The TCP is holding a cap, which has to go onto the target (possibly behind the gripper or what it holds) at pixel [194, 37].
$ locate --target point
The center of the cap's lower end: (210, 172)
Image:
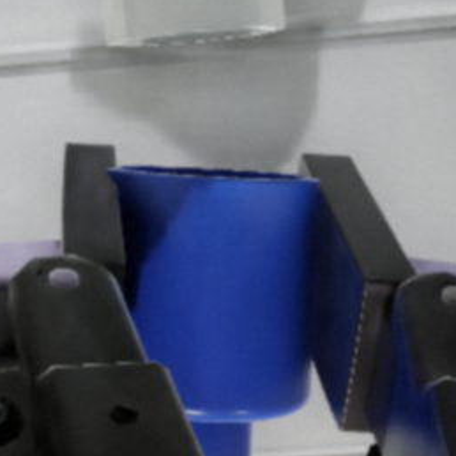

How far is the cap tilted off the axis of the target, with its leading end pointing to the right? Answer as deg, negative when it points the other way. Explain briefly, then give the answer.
Leading end at (210, 172)
30 mm back along its center line: (201, 388)
If it were straight, that would be at (230, 389)
The difference has a component of 28.5 px to the left
At about 7.28 px/mm, that's 28.5 / 7.28 = 3.9 mm
Its tail end leans asin(3.9 / 30) = 7° that way, so its leading end points to the right
Answer: +7

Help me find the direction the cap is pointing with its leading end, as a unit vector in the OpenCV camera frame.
[0.05, -1.00, 0.03]

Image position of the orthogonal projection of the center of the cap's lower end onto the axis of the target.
(207, 172)

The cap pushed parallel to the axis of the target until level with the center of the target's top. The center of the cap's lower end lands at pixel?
(198, 36)
